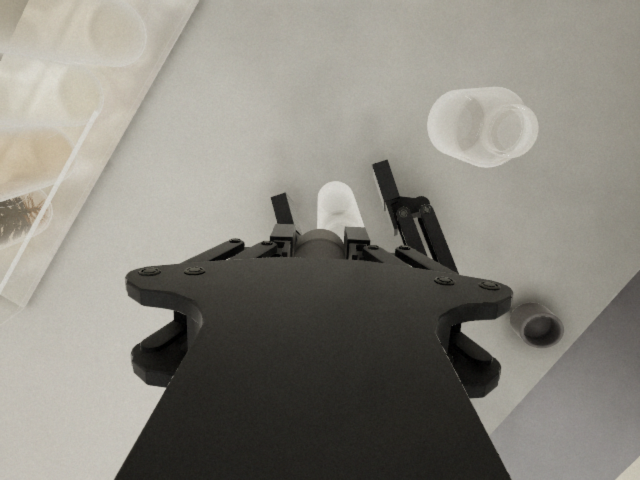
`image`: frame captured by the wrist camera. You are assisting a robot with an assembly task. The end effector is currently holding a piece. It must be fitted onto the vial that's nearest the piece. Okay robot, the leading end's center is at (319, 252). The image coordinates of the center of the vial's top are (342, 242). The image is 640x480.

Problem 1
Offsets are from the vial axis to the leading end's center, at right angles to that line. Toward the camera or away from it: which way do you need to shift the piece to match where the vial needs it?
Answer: Toward
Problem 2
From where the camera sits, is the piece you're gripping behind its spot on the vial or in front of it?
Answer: Behind
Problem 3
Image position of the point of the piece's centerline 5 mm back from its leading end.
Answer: (319, 257)
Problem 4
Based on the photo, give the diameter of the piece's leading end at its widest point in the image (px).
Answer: 52 px
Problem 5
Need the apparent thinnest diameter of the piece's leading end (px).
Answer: 47 px
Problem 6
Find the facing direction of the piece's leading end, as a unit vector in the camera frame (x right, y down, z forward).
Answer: [0.00, -0.36, 0.93]
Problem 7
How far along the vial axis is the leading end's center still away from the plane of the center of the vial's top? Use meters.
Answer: 0.003 m
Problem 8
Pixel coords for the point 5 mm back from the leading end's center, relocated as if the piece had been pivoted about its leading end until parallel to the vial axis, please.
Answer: (319, 256)
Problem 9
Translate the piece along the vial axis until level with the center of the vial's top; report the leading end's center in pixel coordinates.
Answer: (319, 250)
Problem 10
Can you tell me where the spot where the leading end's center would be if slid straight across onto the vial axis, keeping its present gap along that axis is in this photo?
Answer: (342, 244)
